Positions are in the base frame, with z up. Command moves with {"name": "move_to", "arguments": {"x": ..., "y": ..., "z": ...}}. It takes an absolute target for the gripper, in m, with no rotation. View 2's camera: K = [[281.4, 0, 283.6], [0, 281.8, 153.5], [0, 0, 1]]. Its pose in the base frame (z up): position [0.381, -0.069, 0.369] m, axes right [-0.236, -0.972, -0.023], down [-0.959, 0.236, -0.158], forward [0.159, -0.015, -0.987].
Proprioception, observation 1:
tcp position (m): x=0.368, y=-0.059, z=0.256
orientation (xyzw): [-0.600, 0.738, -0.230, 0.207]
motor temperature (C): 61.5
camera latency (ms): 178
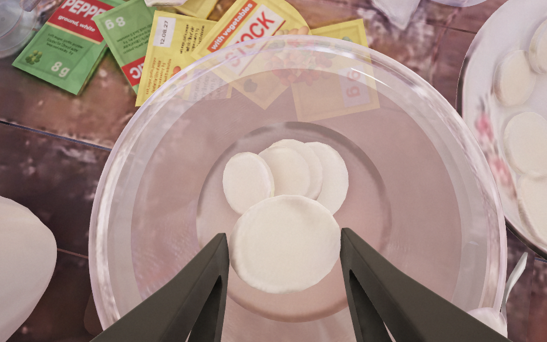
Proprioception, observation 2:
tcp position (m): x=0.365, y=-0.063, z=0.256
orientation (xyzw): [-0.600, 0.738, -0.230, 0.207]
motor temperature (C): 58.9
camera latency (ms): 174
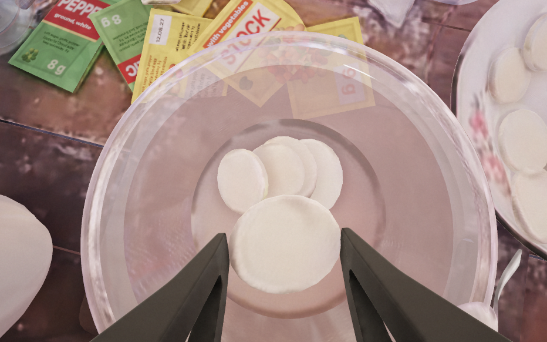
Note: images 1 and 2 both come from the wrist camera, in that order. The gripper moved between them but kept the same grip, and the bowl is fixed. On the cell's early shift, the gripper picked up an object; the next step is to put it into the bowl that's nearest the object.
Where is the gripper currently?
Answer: x=0.365, y=-0.063, z=0.256

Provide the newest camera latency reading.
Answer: 174 ms

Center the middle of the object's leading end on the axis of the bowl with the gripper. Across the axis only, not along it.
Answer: {"name": "move_to", "arguments": {"x": 0.373, "y": -0.065, "z": 0.256}}

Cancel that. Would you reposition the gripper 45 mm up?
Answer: {"name": "move_to", "arguments": {"x": 0.365, "y": -0.063, "z": 0.301}}
